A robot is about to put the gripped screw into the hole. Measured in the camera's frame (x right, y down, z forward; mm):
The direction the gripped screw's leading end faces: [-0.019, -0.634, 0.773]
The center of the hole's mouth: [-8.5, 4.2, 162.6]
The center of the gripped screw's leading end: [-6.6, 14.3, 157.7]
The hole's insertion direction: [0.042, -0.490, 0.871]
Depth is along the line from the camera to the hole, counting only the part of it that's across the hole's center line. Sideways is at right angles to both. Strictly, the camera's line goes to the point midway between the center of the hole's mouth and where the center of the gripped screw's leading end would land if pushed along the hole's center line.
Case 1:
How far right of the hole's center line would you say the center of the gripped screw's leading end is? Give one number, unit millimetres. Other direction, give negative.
3

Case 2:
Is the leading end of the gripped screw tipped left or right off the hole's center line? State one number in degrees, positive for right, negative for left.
-4.9

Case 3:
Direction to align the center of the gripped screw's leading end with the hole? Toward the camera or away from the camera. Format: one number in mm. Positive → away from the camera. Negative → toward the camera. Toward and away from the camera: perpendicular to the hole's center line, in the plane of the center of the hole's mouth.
-6

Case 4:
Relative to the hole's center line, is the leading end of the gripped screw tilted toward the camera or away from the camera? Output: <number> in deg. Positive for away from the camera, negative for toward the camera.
-9.4
